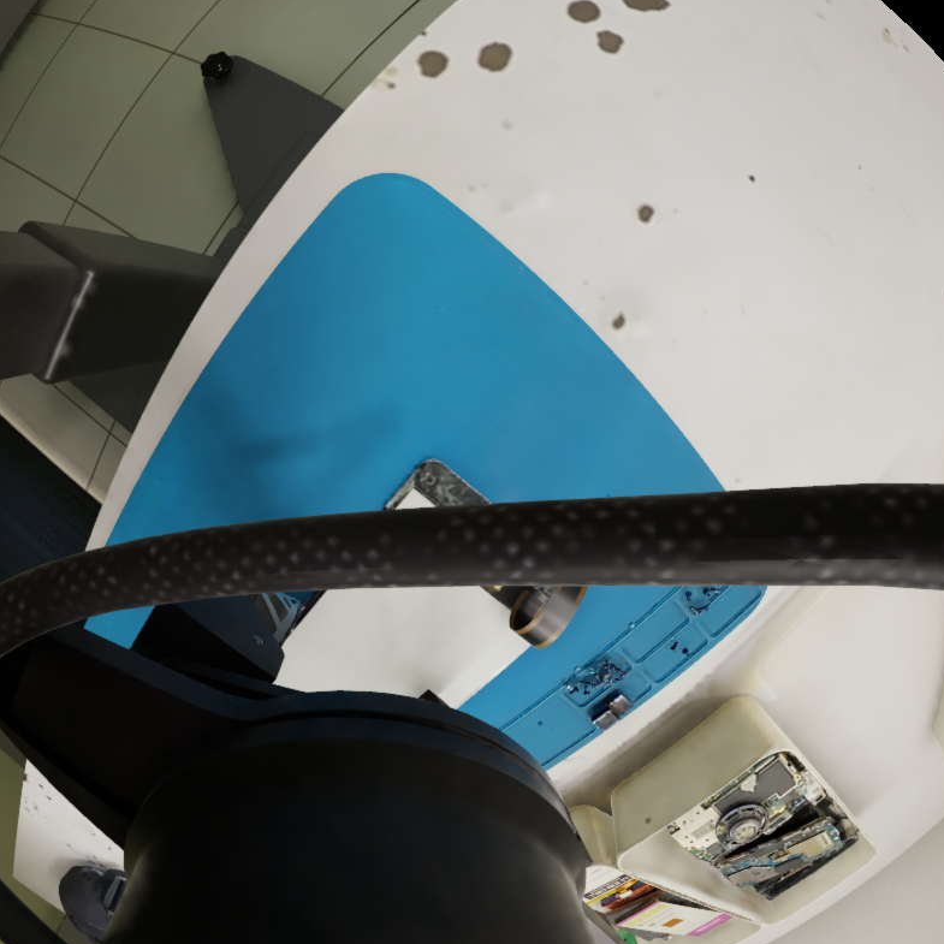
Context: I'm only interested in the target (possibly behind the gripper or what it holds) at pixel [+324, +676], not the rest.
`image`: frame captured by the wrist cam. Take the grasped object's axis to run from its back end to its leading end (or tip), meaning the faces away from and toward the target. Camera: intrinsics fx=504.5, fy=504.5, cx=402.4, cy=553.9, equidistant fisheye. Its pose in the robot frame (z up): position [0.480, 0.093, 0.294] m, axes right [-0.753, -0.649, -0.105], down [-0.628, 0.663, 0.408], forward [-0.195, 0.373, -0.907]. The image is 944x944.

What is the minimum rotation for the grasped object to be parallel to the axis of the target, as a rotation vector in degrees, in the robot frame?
[0, 0, 0]

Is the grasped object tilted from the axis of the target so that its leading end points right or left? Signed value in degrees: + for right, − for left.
-1

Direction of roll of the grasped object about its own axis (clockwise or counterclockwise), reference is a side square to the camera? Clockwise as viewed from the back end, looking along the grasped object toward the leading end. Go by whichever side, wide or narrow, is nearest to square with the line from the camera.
clockwise

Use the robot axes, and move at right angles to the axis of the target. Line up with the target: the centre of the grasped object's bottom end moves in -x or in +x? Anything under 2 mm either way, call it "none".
+x

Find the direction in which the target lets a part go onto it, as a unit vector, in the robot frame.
[0.00, 0.00, -1.00]

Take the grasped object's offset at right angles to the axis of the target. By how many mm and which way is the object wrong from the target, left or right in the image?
21.9 mm right

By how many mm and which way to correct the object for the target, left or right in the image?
21.9 mm left

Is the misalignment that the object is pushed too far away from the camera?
No

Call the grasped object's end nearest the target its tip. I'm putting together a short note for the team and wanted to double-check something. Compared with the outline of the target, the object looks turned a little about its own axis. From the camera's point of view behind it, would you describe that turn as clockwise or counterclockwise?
Counterclockwise

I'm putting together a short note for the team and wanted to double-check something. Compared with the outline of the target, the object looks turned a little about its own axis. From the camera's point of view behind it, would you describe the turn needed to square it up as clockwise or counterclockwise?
Clockwise

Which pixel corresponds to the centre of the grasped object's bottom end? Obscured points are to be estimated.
(393, 650)

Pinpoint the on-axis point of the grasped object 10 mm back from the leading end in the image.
(390, 666)

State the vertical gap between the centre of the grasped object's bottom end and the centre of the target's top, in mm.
1.0

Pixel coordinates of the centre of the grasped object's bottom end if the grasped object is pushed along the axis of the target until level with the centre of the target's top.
(394, 648)

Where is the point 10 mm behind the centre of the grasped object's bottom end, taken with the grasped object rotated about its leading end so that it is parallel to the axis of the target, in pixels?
(390, 666)

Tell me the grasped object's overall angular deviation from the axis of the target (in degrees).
1
